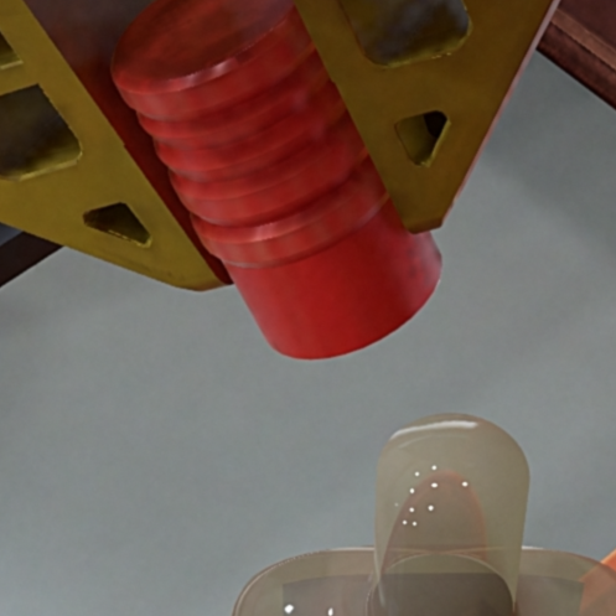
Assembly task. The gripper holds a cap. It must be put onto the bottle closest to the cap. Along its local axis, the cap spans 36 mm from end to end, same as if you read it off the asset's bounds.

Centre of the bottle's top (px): (453, 474)
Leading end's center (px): (354, 298)
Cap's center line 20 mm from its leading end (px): (277, 149)
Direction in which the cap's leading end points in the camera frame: [0.38, 0.73, 0.57]
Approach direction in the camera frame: [-0.02, 0.59, 0.81]
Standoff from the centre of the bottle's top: 37.7 mm
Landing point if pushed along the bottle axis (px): (350, 497)
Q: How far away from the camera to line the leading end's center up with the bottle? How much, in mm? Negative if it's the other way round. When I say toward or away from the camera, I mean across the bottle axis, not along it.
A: +4.1
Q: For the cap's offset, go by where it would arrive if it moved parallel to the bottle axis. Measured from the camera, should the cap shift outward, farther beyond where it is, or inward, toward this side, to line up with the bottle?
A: Outward
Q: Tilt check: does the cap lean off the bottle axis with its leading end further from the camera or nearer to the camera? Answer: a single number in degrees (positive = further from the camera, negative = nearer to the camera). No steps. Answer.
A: -15
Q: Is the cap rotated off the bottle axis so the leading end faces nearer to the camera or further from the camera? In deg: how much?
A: 15° nearer
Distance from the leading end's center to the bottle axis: 12.8 mm
